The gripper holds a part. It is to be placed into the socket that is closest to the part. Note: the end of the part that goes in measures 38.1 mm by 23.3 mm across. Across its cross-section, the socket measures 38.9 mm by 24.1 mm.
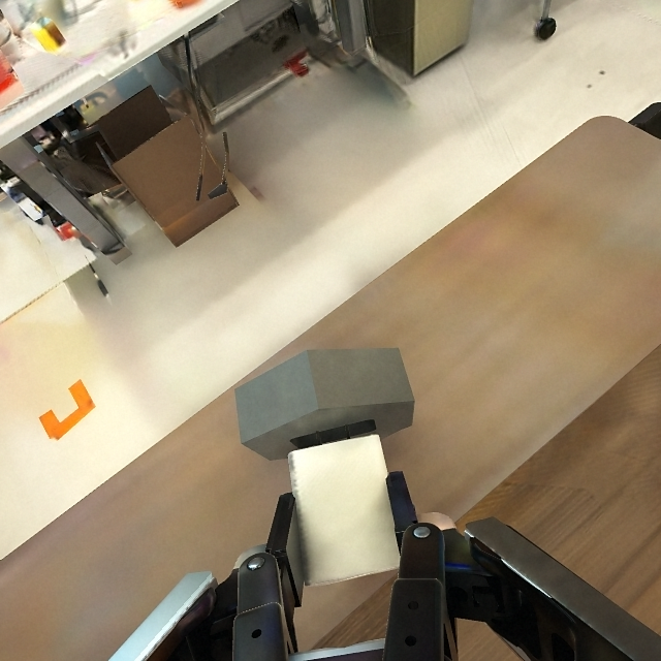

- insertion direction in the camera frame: [-0.21, -0.87, 0.44]
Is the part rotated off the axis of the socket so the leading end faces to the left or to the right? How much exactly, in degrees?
right, 1°
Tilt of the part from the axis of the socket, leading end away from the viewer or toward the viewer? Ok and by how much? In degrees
away, 4°
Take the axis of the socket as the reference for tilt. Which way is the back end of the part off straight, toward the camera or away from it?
Toward the camera, by 4°.
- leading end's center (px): (332, 429)
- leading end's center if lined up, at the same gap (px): (334, 435)
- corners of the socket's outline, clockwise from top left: (287, 439), (374, 418), (376, 430), (299, 449)
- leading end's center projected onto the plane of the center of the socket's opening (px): (331, 428)
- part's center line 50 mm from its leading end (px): (355, 556)
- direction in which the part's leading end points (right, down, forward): [-0.18, -0.84, 0.51]
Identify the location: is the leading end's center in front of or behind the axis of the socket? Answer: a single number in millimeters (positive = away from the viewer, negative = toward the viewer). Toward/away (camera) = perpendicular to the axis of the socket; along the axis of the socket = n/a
-12
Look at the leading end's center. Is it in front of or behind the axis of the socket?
in front
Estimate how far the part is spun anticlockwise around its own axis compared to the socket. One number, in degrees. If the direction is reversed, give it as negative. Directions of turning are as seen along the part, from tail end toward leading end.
-2
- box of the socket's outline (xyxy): [287, 418, 376, 449]
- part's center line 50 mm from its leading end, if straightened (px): (359, 556)
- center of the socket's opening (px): (334, 434)
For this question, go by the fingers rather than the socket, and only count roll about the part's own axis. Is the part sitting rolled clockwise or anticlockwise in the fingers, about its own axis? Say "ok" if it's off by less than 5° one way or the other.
ok
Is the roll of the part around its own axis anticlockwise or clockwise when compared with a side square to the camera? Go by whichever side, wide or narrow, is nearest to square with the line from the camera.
anticlockwise
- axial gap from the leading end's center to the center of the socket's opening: 0 mm
